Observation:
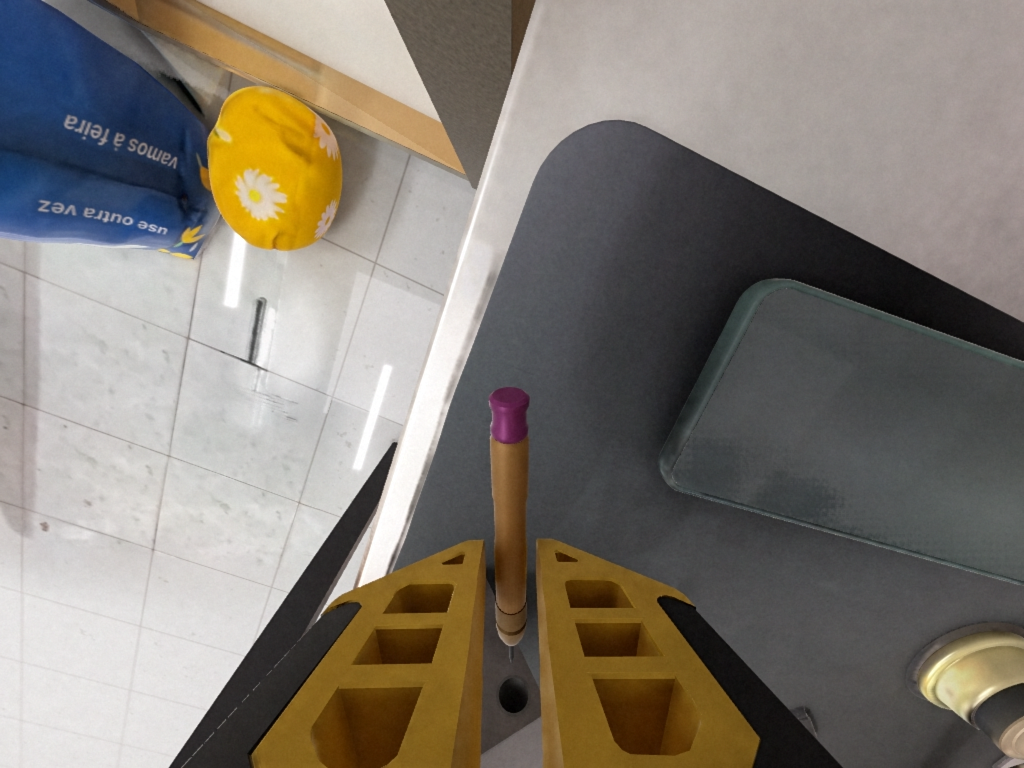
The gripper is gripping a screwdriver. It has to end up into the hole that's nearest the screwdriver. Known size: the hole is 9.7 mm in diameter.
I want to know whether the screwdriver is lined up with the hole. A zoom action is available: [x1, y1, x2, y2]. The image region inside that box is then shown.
[420, 530, 630, 740]
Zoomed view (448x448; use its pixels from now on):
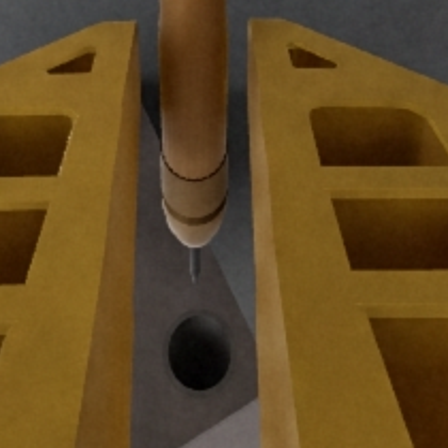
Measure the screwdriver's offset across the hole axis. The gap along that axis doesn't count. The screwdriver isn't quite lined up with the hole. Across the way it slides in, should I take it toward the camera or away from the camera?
toward
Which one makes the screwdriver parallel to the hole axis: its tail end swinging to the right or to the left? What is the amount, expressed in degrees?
0°
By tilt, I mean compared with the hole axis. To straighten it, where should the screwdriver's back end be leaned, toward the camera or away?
It should be leaned away from the camera.
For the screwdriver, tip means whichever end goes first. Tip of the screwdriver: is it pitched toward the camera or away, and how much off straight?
Away, 8°
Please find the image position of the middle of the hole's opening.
(199, 351)
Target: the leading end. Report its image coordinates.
(195, 282)
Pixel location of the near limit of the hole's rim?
(200, 390)
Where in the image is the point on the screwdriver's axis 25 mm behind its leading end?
(194, 182)
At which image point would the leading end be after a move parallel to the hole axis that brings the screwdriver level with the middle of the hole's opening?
(196, 346)
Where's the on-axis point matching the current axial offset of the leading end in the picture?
(198, 286)
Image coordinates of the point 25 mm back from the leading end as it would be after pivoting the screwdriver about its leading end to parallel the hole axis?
(193, 157)
